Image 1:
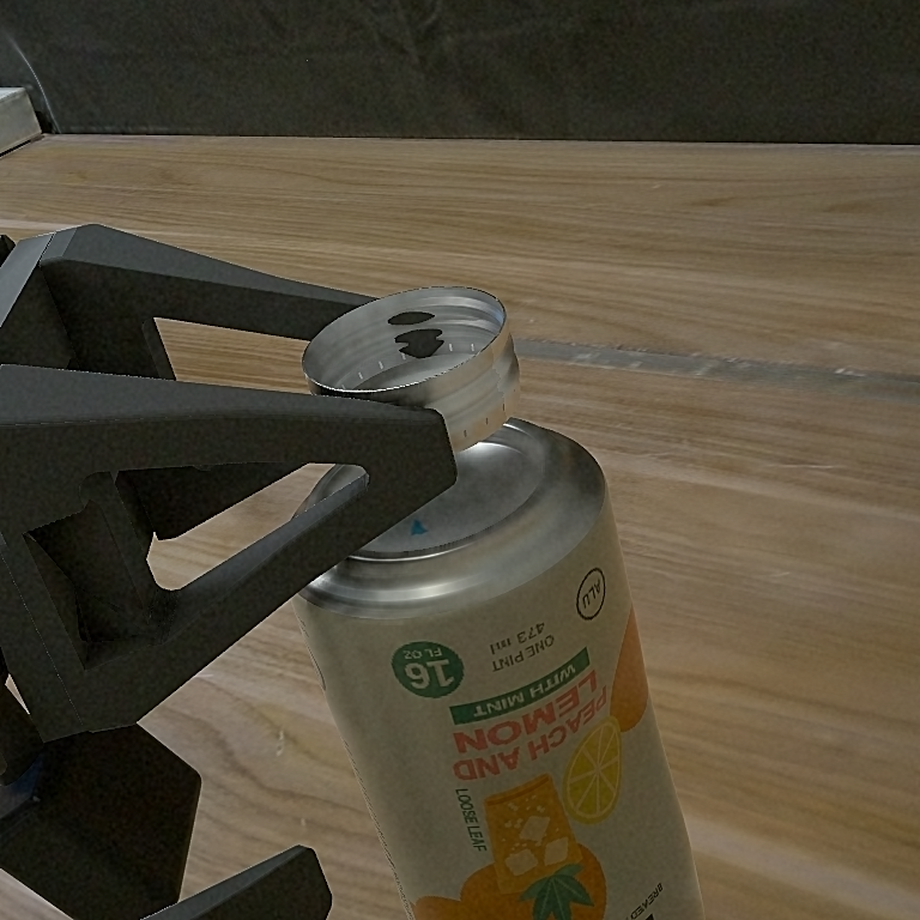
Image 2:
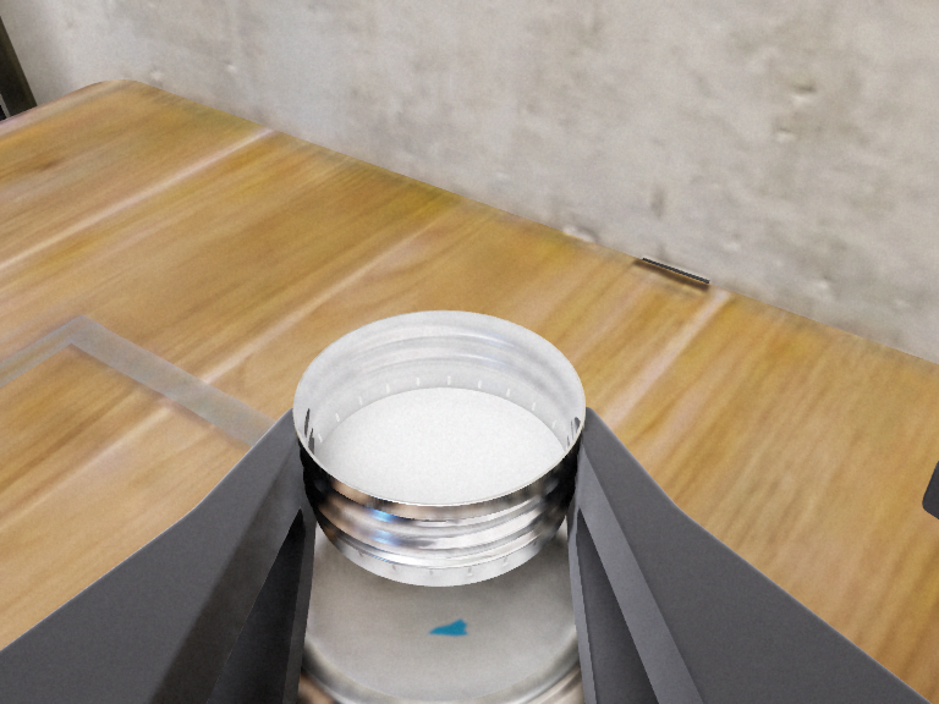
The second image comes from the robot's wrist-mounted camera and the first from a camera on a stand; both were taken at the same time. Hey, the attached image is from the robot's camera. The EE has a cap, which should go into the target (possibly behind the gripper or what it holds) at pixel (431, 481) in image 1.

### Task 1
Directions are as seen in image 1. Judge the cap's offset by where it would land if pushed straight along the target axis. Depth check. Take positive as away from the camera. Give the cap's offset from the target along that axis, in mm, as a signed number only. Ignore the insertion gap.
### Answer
-0.9
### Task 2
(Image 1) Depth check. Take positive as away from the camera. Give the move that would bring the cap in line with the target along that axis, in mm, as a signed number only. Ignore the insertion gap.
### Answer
+0.9
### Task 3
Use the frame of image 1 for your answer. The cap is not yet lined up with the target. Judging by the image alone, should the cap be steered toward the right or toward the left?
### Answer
Toward the left
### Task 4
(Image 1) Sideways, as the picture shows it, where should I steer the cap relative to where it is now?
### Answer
Further left
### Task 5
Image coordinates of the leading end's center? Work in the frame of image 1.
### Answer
(425, 414)
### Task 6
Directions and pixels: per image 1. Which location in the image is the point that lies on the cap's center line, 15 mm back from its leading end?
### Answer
(405, 345)
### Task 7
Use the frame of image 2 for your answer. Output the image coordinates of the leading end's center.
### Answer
(441, 484)
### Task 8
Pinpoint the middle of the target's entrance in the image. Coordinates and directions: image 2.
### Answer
(441, 565)
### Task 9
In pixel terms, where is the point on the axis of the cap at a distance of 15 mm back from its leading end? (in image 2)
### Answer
(440, 407)
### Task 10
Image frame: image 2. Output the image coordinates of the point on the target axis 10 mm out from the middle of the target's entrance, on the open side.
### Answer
(439, 521)
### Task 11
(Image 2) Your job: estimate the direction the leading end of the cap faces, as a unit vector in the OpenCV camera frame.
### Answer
[0.00, 0.78, 0.63]
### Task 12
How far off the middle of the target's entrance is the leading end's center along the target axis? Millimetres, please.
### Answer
14.9 mm
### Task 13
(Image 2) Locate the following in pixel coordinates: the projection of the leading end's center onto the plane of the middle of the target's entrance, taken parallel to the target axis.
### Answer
(445, 551)
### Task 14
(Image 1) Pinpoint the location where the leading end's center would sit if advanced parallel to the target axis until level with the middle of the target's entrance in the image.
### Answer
(444, 479)
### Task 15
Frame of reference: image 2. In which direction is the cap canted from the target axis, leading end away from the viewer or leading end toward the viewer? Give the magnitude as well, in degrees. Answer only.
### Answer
0°
